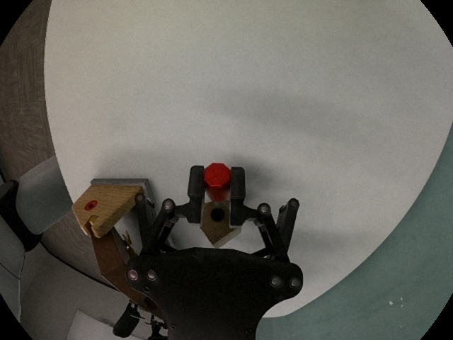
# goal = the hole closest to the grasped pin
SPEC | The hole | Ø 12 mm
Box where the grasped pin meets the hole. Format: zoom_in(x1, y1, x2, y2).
zoom_in(160, 150, 260, 250)
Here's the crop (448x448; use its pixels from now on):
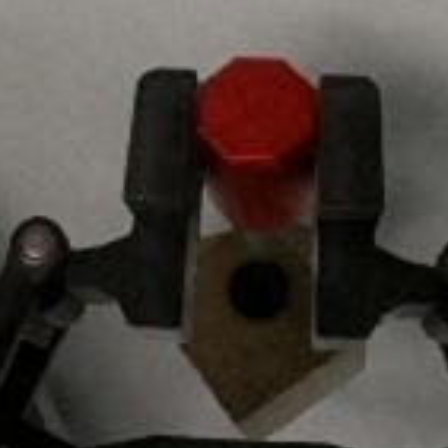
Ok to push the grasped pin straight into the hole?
Not yet. Swing the grasped pin's rear end 4° to the left and 8° away from the viewer, pivoting on its leading end. Move the grasped pin 4.1 mm to the left and 8.0 mm toward the viewer. Then push it straight in.
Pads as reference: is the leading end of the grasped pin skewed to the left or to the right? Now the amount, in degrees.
0°
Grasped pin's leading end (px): (263, 235)
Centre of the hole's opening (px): (258, 289)
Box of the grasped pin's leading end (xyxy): [245, 218, 281, 252]
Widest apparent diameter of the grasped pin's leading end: 36 px
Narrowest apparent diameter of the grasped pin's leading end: 34 px
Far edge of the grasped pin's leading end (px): (258, 218)
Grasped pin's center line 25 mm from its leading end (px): (261, 189)
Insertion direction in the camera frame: [0.07, 0.55, 0.83]
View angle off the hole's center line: 20°
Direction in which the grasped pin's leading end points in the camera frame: [-0.02, 0.46, 0.89]
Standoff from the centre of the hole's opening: 5.6 mm
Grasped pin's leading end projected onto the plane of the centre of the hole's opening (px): (266, 246)
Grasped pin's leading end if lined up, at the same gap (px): (255, 279)
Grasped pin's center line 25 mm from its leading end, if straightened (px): (245, 174)
